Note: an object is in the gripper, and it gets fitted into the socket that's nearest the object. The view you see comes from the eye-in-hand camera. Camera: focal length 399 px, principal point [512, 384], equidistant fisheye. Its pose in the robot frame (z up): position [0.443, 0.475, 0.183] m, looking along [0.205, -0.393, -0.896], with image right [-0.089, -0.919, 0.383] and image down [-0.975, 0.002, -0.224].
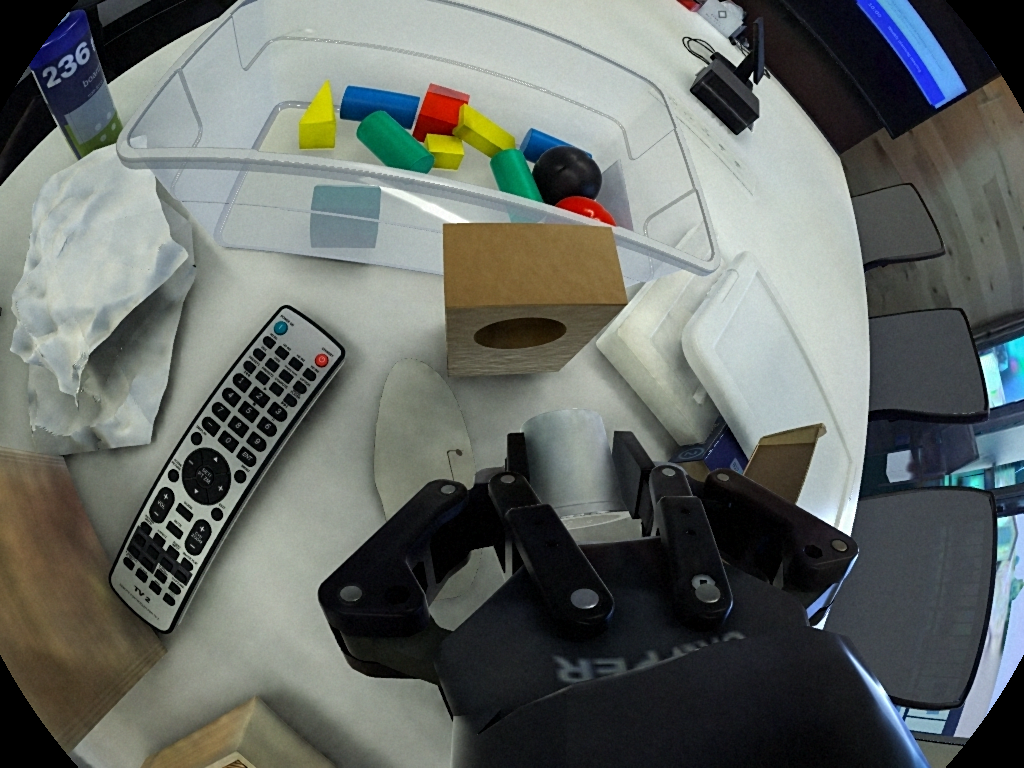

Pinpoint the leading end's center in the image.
[560, 424]

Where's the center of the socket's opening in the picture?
[520, 334]

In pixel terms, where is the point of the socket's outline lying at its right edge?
[566, 329]

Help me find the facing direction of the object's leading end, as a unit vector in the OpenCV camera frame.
[-0.09, -0.89, 0.45]

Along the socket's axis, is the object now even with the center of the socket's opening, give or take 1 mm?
no

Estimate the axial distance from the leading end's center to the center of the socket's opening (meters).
0.0419 m

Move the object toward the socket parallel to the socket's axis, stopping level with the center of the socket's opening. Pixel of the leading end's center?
[550, 335]

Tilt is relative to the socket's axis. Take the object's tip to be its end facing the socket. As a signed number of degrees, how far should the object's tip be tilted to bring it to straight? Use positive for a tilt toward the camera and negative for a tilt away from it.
+15°

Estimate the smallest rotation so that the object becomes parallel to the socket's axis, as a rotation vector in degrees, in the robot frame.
[0, -14, 5]

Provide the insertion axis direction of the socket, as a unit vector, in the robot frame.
[1.00, 0.00, 0.00]

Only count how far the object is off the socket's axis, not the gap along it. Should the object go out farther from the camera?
No

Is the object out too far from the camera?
Yes

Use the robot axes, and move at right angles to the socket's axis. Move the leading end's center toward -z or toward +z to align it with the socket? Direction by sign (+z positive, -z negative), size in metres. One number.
-0.0020

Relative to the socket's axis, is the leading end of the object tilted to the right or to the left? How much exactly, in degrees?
left, 2°

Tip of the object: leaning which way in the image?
Left

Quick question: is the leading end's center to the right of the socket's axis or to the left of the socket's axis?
right

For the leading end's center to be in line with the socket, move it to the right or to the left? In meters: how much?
left, 0.0139 m
